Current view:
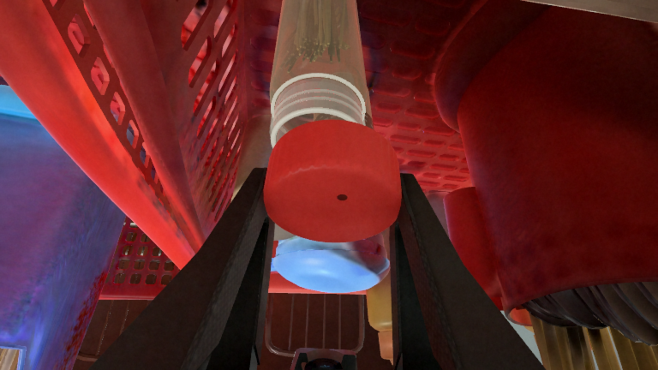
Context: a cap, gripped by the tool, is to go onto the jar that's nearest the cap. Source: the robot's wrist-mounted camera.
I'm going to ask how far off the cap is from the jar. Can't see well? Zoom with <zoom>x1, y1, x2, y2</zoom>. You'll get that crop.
<zoom>220, 40, 440, 260</zoom>
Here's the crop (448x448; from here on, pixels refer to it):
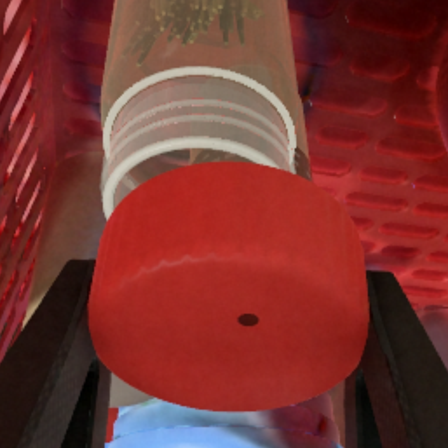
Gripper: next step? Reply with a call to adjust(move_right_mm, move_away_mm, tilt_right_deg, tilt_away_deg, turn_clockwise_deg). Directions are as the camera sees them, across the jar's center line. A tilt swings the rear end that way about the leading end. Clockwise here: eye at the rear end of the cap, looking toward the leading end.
adjust(-5.4, 1.9, 3, 8, 0)
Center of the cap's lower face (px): [230, 265]
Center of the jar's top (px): [199, 213]
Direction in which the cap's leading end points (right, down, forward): [0.04, -0.78, 0.63]
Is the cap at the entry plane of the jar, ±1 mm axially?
No
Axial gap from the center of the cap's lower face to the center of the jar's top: 12.7 mm
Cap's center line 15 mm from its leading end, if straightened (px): [232, 346]
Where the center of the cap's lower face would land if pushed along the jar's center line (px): [229, 206]
